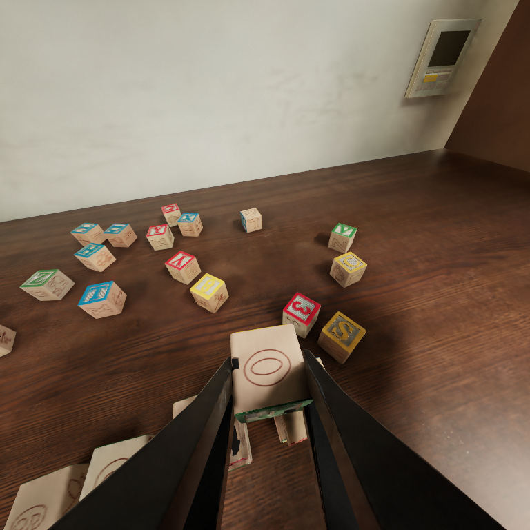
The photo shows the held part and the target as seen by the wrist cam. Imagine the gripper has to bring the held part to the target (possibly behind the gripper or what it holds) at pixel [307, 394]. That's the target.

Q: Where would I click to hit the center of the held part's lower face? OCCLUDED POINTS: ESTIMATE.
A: x=267, y=380
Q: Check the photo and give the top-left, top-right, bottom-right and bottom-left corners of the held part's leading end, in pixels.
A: x=236, y=355, x=287, y=346, x=303, y=410, x=241, y=424
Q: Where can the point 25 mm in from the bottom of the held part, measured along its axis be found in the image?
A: x=268, y=365
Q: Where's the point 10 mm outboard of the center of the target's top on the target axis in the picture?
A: x=309, y=390
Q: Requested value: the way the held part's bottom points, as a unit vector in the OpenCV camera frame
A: [-0.01, 0.69, 0.72]
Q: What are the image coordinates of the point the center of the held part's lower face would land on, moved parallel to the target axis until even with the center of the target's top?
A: x=267, y=382
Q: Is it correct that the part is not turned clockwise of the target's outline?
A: No
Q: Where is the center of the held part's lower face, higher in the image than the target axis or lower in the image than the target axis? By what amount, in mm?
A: Higher, 5.8 mm
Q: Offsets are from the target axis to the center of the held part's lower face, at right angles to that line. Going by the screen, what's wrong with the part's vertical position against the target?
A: It's high
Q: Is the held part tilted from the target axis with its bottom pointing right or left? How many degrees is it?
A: Left, 3.0 degrees
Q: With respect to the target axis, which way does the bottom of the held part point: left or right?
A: Left
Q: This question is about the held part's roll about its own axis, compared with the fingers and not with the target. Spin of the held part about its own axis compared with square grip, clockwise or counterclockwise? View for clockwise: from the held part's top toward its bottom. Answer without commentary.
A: Counterclockwise
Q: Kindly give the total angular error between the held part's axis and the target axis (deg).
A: 3.1 degrees
